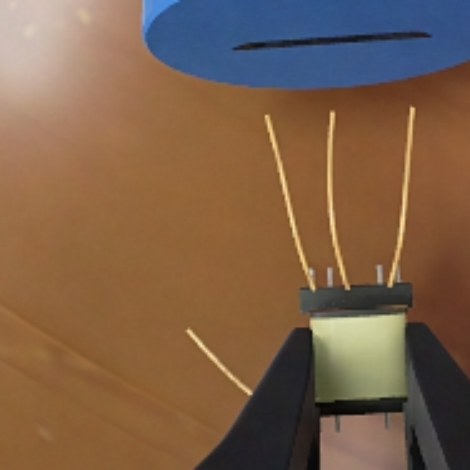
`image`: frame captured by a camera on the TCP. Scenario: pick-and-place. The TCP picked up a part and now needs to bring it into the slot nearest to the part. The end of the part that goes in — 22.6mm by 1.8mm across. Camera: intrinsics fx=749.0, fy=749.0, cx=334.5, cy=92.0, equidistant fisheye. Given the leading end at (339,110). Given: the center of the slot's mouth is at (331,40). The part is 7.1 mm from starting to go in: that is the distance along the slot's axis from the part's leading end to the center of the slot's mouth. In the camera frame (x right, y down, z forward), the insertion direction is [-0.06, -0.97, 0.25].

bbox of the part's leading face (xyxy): [268, 106, 411, 115]
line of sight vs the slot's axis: 71.6°
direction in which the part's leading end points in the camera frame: [-0.05, -0.97, 0.24]
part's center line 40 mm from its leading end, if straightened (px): (357,379)
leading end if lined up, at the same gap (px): (335,90)
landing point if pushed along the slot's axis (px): (336,65)

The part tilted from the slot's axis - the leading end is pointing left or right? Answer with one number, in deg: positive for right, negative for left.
0.7

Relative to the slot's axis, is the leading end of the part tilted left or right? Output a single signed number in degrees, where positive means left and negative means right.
-0.7

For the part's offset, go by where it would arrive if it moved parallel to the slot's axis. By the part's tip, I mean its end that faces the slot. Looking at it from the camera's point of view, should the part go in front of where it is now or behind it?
front
